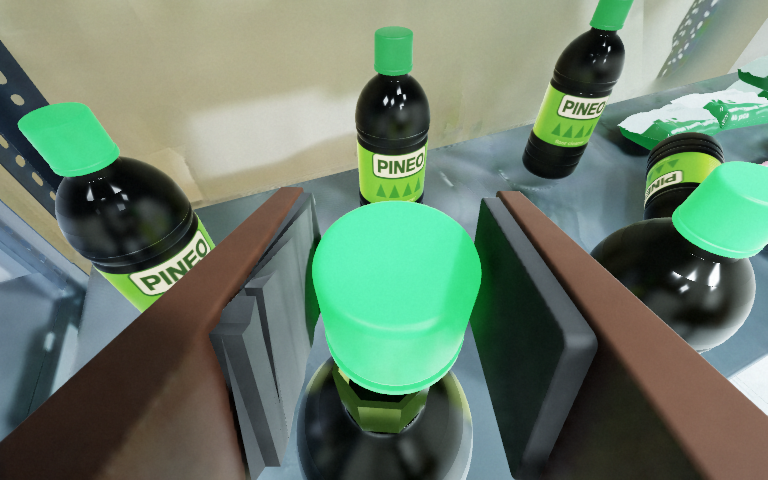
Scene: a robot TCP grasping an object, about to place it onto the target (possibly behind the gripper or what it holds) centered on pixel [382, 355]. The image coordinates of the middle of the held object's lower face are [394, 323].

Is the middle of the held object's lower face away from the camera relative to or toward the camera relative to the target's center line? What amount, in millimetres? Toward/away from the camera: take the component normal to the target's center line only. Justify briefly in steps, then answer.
Bottom at [394, 323], target at [382, 355]
Gap along the axis ≈ 10.4 mm
Pushed straight on, it lands at [393, 344]
Its miss has a component of 11.8 px away from the camera
Scale that way ≈ 3.93 px/mm
Offset = 11.8 / 3.93 = 3.0 mm
Answer: 3.0 mm away

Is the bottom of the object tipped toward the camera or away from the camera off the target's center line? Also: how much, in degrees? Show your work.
If it were straight, the object would be seen about 28° from end-on
It's seen about 27° from end-on
Its upper end leans 28 - 27 = 1° toward the camera, so its bottom points away from the camera
Answer: 1° away
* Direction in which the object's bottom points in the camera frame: [0.01, 0.65, 0.76]
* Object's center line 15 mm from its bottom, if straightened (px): [395, 285]
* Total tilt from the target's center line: 2°
